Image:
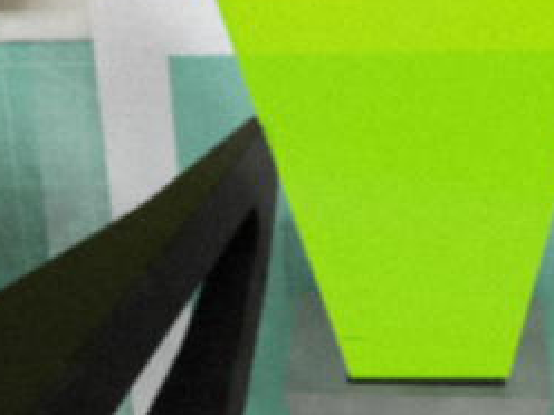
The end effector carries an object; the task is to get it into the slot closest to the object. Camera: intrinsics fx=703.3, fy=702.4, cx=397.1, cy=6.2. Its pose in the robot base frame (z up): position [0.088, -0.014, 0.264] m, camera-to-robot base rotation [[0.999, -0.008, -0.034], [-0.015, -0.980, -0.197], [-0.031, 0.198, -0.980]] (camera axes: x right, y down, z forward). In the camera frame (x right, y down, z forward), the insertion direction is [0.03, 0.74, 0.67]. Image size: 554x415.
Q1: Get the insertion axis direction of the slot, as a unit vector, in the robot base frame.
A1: [0.00, -0.86, -0.51]

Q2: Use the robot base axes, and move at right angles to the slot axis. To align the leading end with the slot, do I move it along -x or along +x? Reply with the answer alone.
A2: -x

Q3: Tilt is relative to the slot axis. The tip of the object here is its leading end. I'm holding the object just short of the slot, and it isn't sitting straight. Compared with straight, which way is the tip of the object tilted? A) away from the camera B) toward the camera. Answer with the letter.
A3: A

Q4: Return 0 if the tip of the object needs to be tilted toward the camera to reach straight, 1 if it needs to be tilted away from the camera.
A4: 0

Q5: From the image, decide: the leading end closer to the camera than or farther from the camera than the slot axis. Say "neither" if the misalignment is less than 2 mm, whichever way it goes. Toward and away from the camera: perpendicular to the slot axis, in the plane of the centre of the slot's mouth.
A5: neither

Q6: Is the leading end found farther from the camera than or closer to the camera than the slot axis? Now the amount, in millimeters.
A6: Farther, 1 mm

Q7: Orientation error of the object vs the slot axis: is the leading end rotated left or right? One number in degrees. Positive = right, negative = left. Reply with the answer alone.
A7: 1

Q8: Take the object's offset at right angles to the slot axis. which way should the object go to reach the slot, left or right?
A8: left

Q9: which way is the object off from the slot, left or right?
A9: right

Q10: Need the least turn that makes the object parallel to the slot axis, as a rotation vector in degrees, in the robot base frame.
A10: [-6, 0, -1]

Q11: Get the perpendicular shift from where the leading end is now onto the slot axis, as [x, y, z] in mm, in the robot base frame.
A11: [-1.1, -0.3, 0.5]

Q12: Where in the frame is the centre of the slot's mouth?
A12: x=425, y=379

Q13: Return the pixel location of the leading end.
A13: x=429, y=373

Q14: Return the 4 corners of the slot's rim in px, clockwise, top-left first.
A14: x=347, y=371, x=504, y=375, x=505, y=387, x=346, y=383

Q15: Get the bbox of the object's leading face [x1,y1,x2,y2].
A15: [351, 368, 507, 378]

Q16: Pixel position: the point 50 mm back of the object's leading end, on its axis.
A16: x=426, y=322

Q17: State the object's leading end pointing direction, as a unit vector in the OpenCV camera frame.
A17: [0.05, 0.66, 0.75]

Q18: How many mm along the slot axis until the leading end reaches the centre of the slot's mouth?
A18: 3 mm

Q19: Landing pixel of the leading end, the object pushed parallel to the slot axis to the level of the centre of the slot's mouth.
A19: x=429, y=377

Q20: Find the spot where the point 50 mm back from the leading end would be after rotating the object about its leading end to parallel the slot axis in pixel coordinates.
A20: x=429, y=300
